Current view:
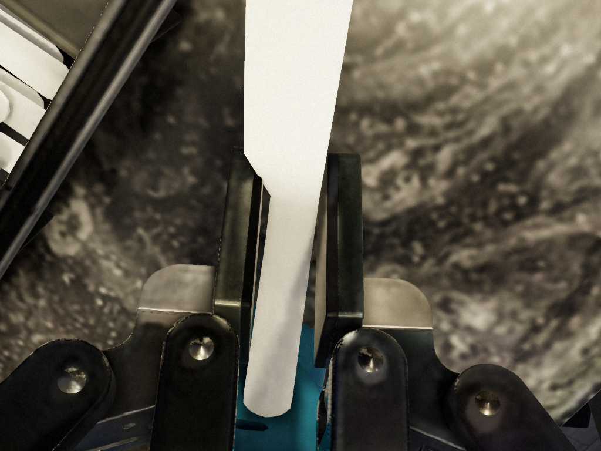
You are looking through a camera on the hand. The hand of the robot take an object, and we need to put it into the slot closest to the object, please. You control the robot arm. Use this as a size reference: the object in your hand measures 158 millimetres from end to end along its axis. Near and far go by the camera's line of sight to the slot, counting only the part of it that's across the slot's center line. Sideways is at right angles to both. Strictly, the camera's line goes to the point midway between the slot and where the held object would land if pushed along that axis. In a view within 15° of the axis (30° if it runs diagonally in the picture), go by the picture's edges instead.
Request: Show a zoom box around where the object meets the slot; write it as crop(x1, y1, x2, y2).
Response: crop(190, 310, 330, 450)
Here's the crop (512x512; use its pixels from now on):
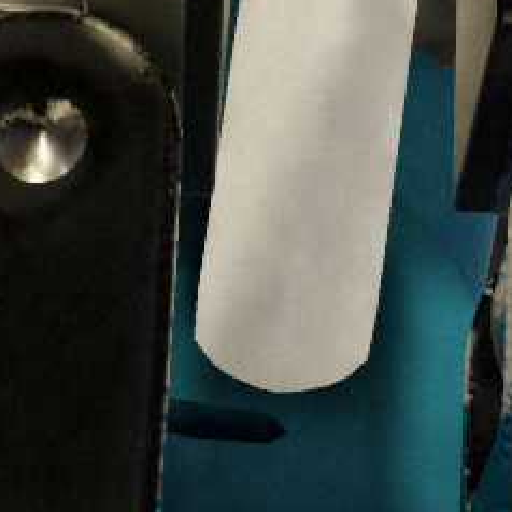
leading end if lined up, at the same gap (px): (196, 416)

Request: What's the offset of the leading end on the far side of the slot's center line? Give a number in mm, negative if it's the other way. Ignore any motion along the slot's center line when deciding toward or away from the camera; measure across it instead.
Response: 5.1

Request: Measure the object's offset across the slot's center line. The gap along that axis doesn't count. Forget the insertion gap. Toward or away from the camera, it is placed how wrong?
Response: Too far away from the camera

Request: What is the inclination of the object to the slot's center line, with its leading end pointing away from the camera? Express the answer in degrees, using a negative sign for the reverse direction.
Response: -11

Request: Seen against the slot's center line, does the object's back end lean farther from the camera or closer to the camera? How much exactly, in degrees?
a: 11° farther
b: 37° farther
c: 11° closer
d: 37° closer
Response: a
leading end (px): (278, 383)
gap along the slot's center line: 1.0 mm
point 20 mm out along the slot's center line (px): (232, 341)
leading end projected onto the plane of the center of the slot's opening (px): (276, 387)
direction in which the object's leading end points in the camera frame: [-0.08, 0.72, 0.69]

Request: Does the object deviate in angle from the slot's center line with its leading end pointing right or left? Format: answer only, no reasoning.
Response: right

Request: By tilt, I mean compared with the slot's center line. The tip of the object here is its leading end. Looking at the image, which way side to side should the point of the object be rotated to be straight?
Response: Left
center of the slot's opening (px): (194, 420)
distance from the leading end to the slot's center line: 6.5 mm
